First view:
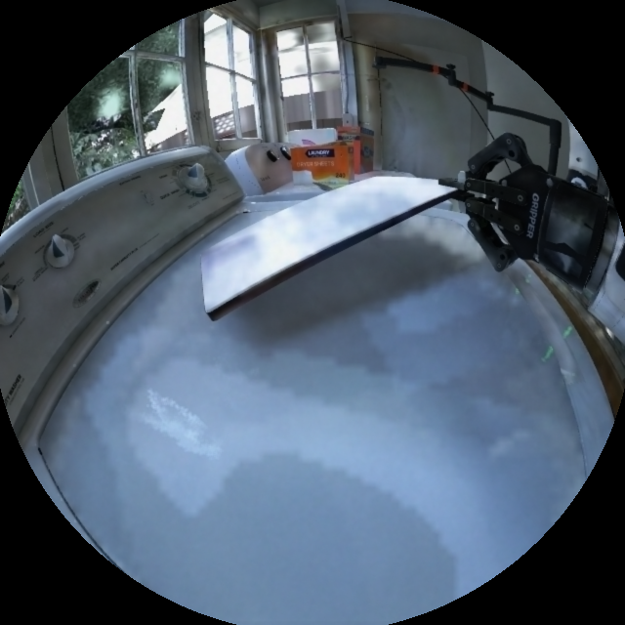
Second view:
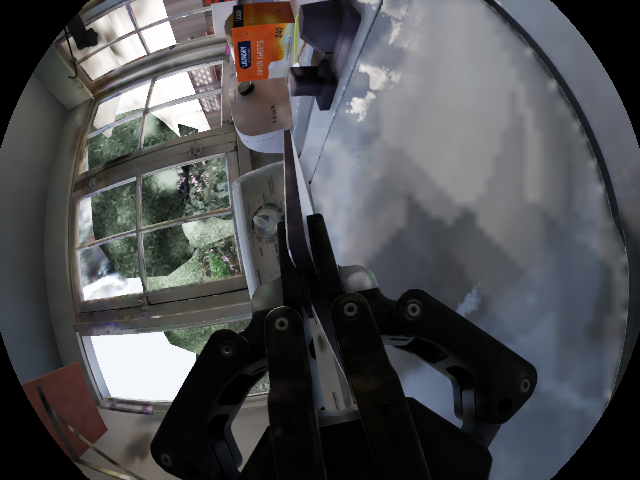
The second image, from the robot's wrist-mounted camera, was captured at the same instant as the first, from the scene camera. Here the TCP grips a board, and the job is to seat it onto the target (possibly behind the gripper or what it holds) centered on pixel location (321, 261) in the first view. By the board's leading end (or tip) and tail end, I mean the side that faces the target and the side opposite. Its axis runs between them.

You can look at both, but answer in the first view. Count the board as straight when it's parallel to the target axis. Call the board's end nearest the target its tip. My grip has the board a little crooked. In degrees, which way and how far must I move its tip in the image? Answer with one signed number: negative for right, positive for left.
13°

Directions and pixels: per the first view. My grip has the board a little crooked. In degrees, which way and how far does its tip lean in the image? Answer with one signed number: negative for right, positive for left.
-13°

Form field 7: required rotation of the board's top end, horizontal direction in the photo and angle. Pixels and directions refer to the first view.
Right, 13°

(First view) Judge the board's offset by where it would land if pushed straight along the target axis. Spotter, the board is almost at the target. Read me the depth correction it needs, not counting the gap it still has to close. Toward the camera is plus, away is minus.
+33 mm

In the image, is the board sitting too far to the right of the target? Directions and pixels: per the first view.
Yes
